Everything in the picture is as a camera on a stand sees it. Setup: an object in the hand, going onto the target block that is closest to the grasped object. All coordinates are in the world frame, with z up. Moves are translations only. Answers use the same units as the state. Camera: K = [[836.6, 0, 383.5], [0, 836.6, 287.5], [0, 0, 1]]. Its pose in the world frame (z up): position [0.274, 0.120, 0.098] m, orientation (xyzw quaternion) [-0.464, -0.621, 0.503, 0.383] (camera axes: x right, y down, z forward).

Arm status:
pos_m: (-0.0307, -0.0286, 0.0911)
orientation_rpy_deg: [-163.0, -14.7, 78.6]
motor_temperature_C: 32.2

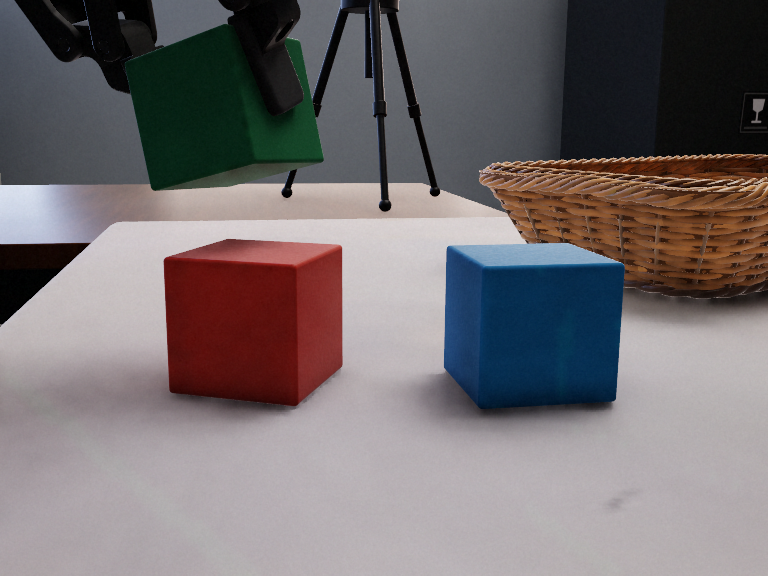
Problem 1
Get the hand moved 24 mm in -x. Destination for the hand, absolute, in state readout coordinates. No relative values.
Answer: (-0.0547, -0.0286, 0.0911)
